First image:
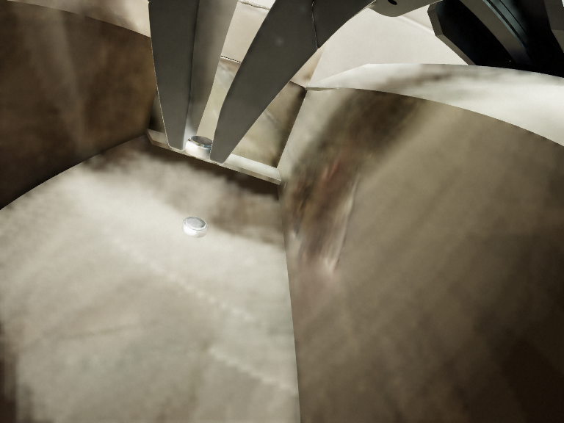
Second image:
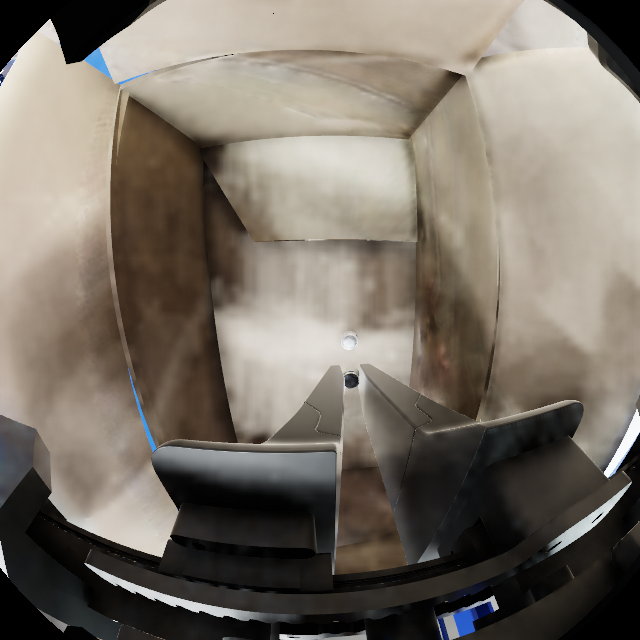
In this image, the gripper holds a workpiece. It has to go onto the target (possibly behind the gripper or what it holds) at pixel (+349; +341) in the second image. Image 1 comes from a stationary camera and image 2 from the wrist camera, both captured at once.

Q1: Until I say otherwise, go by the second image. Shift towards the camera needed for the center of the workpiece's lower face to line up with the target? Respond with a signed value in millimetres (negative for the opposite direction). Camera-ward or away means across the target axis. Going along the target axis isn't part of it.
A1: 4.7
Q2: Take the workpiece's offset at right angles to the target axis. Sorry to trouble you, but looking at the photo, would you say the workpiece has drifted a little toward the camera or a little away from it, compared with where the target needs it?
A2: away
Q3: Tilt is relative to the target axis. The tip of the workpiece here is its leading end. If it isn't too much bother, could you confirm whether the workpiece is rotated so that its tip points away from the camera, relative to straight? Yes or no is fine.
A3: No
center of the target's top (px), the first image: (196, 221)
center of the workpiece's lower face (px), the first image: (199, 152)
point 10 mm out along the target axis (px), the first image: (202, 194)
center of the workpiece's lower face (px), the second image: (349, 375)
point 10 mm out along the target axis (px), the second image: (352, 349)
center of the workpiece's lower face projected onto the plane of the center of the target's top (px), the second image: (343, 353)
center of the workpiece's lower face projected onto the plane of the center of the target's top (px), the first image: (183, 227)
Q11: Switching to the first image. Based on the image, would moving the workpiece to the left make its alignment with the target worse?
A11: Yes
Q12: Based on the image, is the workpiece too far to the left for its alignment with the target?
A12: Yes
